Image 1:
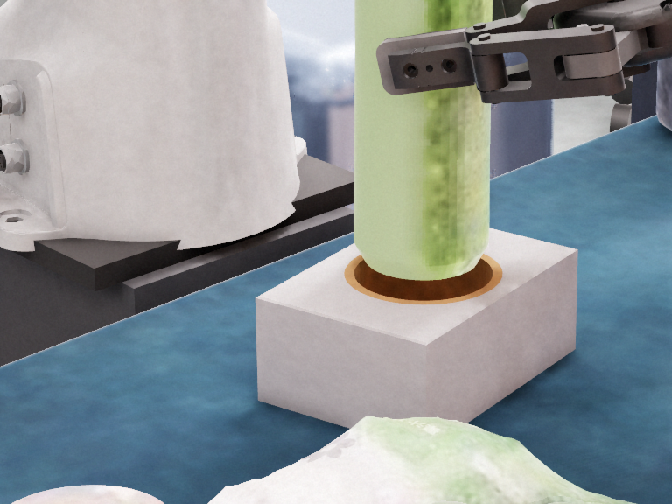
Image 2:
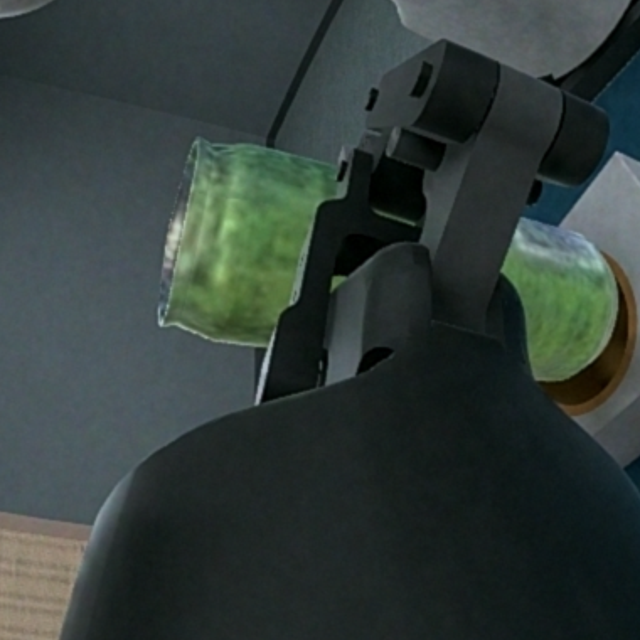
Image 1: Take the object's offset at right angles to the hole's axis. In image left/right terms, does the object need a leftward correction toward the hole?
No
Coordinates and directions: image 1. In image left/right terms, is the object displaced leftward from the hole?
Yes
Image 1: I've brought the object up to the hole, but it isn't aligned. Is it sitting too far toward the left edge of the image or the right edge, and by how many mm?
The left edge, 1.0 mm
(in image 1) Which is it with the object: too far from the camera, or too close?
Too far from the camera, 8.5 mm.
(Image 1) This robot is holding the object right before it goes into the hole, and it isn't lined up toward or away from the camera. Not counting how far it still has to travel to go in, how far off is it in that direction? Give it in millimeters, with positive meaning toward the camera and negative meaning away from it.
-8.5 mm
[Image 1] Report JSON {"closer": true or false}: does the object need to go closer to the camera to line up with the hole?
{"closer": true}
